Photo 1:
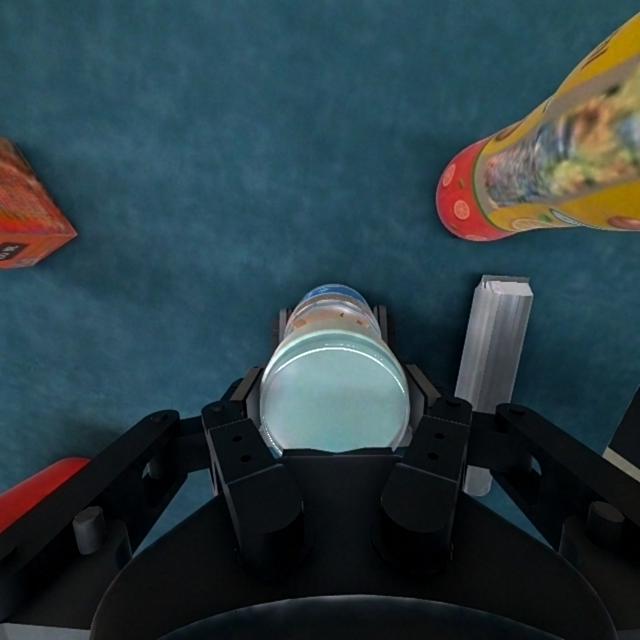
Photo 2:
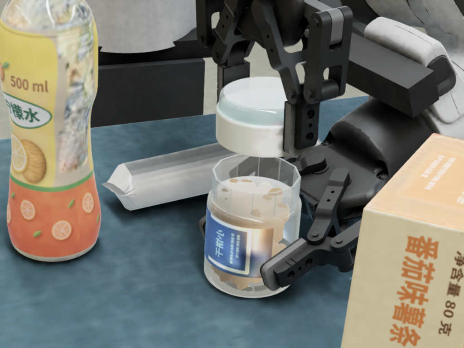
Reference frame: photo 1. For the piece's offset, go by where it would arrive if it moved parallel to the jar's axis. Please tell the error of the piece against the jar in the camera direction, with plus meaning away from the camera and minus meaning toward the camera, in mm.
+6.3 mm

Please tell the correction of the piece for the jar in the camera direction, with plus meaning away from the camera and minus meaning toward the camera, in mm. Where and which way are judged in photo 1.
-6.3 mm

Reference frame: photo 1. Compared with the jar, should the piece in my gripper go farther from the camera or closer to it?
It should go closer to the camera.
